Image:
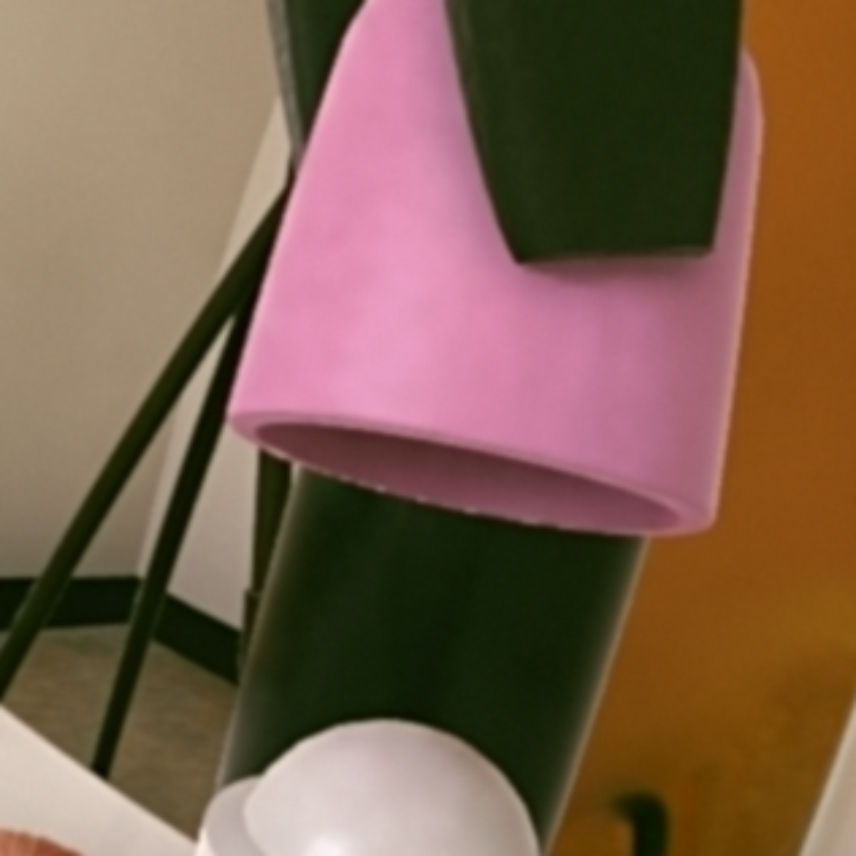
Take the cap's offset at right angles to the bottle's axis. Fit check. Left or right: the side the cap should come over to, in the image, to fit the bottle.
Right
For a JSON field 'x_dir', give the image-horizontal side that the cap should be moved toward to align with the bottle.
right
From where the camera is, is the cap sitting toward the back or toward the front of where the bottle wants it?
front
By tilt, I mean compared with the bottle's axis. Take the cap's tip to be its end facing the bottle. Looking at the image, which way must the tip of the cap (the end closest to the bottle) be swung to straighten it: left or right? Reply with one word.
left
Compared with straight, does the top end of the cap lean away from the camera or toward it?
away
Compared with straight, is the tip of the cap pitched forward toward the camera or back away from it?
The tip is pitched forward toward the camera.
